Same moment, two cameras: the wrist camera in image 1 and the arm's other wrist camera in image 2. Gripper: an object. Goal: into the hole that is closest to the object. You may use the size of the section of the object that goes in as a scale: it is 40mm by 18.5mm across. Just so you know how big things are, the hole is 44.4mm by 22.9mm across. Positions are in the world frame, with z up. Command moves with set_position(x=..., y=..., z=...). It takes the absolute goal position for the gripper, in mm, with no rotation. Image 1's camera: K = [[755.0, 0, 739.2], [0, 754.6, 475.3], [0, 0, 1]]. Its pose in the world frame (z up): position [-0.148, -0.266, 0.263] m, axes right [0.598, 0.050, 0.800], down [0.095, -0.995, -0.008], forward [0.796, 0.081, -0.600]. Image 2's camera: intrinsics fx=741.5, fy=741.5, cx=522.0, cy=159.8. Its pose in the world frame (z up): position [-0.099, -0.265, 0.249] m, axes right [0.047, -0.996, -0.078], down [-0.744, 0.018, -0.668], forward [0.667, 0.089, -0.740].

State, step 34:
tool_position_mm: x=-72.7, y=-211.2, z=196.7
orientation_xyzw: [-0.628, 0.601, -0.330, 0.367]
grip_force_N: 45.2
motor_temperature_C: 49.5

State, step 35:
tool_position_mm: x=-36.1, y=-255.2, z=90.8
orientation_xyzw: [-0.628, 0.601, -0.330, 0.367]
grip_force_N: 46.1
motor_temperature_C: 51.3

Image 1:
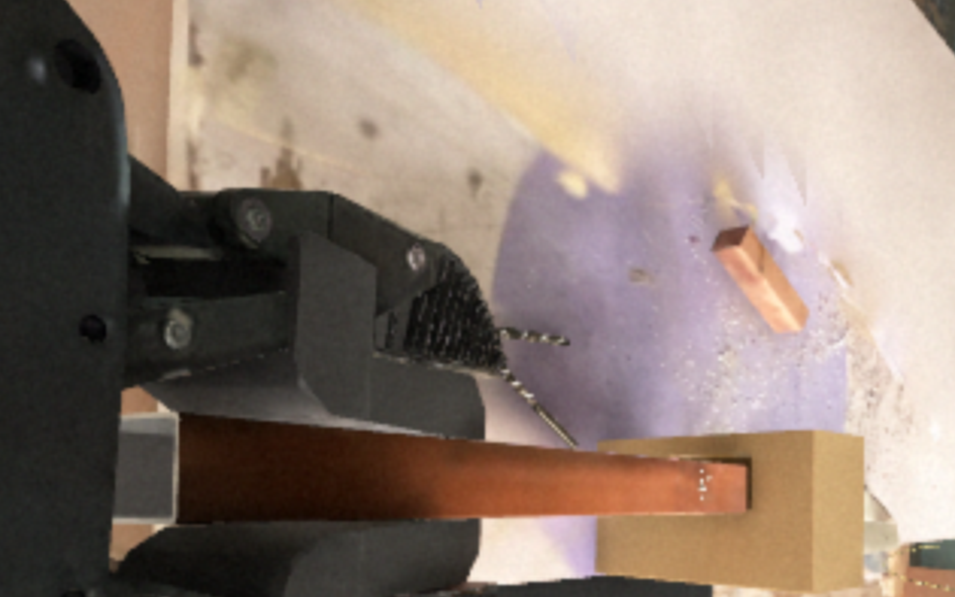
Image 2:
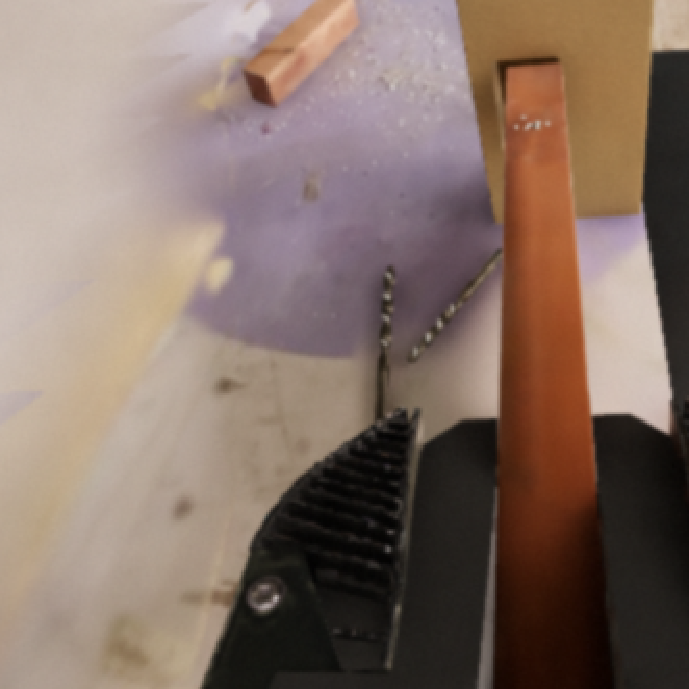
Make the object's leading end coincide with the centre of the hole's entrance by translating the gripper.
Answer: set_position(x=-30.8, y=-251.7, z=88.9)

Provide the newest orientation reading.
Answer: [-0.628, 0.601, -0.330, 0.367]
